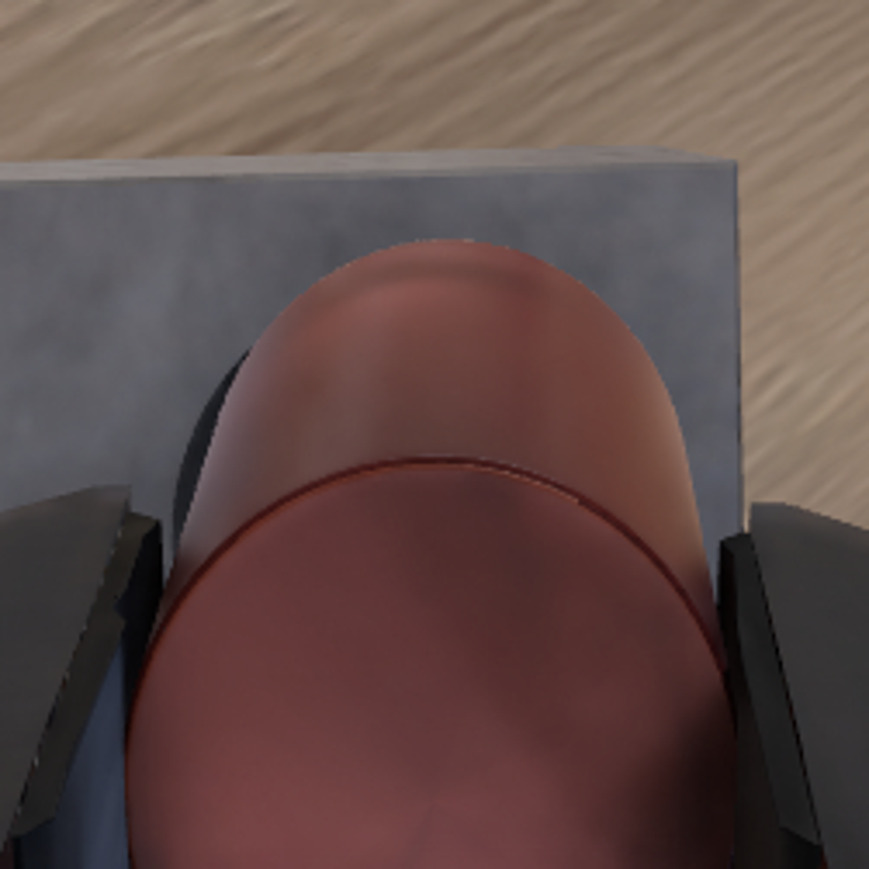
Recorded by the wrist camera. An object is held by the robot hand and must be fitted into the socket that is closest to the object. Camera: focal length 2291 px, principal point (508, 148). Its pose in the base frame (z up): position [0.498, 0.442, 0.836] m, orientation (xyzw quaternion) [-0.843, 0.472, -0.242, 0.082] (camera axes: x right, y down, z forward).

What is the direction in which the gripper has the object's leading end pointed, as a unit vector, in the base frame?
[0.66, 0.07, -0.75]
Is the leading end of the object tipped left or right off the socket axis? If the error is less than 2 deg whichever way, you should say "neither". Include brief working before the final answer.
Leading end at (448, 506)
30 mm back along its center line: (444, 708)
If it were straight, that would be at (509, 603)
The difference has a component of 62.9 px left
At about 16.28 px/mm, that's 62.9 / 16.28 = 3.9 mm
Its tail end leans asin(3.9 / 30) = 7° that way, so its leading end points right
Answer: right
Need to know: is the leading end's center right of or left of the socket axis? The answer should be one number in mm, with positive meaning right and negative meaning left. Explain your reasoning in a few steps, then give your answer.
Leading end at (448, 506), socket at (384, 534)
Gap along the axis ≈ 30.9 mm
Pushed straight in, it lands at (404, 437)
Its miss has a component of 19.9 px right
Scale that way ≈ 11.45 px/mm
Offset = 19.9 / 11.45 = 1.7 mm
Answer: 1.7
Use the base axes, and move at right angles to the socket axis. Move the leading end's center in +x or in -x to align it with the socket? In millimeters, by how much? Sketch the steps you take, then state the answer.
Move right ≈ -1.7 mm, along [0.51, -0.84, 0.20]
Move down in the image ≈ 8.5 mm, along [-0.74, -0.54, -0.40]
x: -1.7 × 0.51 + 8.5 × -0.74 = -7.2 mm
Answer: 7.2 mm -x
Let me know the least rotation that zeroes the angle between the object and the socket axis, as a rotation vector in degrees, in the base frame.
[-1, 15, 0]
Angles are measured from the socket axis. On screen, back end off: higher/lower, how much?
Lower, 13°
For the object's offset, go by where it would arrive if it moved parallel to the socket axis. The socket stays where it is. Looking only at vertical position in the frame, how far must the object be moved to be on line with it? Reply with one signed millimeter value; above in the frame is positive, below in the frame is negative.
-8.5 mm
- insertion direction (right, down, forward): [-0.15, -0.04, 0.99]
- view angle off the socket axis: 13 deg
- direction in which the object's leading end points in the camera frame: [-0.02, -0.26, 0.97]
